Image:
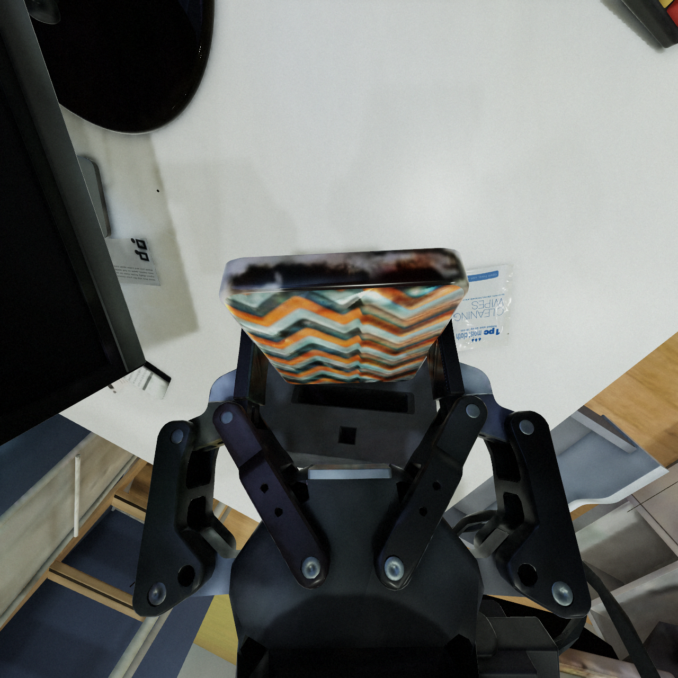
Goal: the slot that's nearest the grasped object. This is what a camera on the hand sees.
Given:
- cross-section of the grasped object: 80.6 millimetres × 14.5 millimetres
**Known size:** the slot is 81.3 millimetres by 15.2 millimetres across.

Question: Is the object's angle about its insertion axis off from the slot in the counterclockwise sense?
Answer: Yes.
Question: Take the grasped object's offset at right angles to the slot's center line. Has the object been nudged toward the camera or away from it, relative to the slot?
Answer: Away from it
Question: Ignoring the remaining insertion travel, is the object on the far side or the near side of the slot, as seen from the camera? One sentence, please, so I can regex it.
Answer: It is on the far side.
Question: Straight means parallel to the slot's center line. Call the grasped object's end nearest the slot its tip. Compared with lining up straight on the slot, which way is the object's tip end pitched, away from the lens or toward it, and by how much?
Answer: Away from the lens, 12°
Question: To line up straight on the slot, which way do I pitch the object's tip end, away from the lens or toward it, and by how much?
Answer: Toward the lens, 12°
